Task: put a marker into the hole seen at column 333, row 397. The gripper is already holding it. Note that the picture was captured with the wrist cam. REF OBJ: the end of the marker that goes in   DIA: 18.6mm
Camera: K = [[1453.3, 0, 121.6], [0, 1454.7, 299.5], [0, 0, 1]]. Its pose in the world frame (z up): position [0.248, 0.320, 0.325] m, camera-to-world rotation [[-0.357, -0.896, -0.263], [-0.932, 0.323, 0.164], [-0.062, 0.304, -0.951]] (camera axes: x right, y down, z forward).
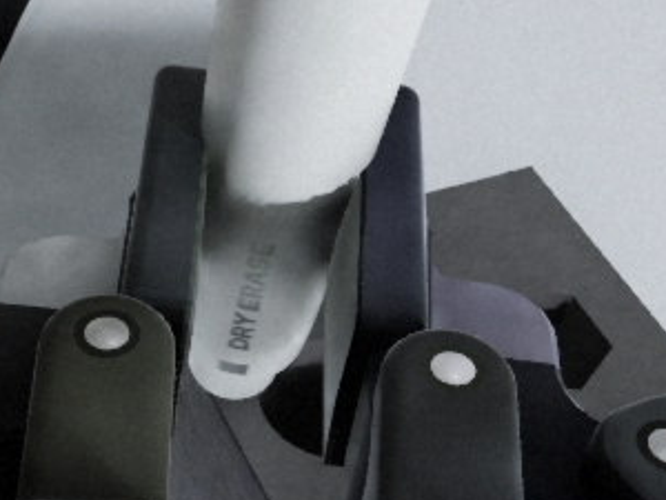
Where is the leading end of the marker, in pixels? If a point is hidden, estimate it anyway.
(232, 358)
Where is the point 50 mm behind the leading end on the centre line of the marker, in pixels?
(272, 194)
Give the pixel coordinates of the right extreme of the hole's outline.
(408, 414)
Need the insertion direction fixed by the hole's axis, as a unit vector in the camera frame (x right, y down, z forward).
[-0.06, 0.66, 0.75]
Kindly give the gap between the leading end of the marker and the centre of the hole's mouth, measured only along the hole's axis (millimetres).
2 mm
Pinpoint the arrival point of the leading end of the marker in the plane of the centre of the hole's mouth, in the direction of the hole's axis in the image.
(231, 368)
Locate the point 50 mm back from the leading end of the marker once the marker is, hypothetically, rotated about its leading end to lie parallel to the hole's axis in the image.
(281, 95)
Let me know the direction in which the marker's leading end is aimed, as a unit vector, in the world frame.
[-0.60, 0.30, -0.74]
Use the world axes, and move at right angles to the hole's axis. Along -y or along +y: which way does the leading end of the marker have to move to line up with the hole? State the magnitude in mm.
-y, 13 mm
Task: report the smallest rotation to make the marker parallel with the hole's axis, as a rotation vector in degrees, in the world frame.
[8, 15, 0]
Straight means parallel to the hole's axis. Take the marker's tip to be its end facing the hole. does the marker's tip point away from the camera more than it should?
yes
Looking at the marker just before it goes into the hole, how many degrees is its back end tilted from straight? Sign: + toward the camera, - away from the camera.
+17°
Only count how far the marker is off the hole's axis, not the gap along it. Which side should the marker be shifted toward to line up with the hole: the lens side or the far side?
the lens side
